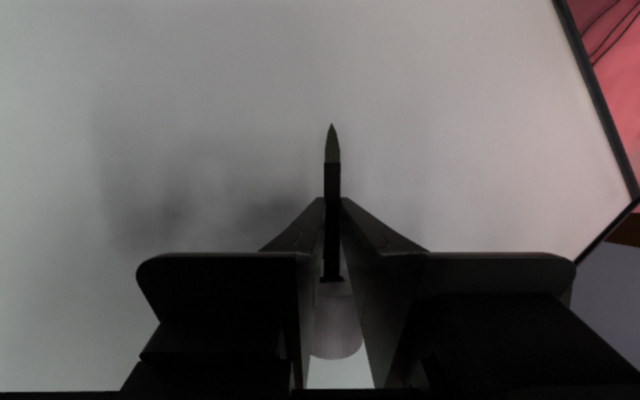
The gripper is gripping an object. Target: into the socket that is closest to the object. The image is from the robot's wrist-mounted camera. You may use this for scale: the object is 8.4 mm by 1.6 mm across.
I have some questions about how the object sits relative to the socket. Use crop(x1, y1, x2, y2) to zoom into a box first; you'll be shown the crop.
crop(280, 210, 380, 310)
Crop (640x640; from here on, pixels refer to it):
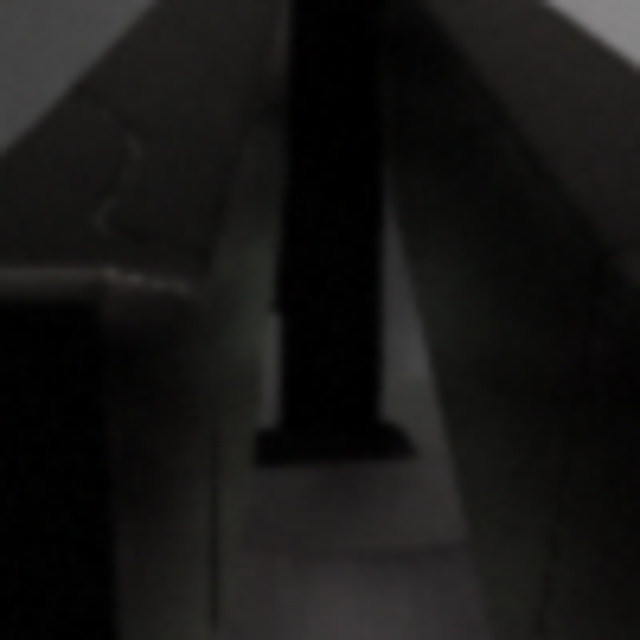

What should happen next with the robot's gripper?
Turn the object 18° counterclockwise, as seen from its tail end. Then guide it straight in.
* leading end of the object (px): x=329, y=434
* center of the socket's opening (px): x=328, y=443
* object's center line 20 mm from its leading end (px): x=331, y=195
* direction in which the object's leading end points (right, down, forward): [-0.01, 1.00, 0.07]
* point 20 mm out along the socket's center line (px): x=336, y=204

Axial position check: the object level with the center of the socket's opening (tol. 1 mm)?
yes
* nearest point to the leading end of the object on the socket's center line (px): x=328, y=434
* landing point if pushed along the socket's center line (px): x=329, y=444
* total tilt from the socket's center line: 1°
